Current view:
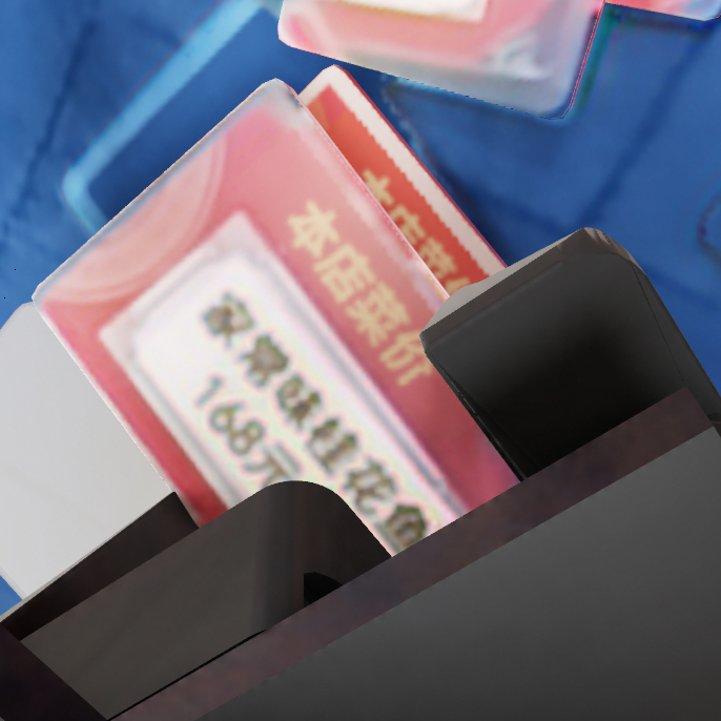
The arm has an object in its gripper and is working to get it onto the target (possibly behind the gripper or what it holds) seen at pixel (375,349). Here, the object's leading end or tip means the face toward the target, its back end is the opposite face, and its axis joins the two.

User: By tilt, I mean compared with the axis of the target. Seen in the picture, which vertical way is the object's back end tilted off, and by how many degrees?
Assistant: Up, 6°

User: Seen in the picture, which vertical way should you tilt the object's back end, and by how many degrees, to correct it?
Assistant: Down, 6°

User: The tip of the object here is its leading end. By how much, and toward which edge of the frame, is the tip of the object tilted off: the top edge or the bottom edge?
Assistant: 6° toward the bottom edge

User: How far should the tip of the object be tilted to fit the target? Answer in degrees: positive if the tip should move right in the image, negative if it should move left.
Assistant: +5°

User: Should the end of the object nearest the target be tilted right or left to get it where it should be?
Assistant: right

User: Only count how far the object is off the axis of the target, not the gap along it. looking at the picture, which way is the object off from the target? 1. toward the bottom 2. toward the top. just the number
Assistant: 1

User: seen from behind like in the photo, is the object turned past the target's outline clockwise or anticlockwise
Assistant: clockwise

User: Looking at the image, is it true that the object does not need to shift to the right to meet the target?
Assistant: No
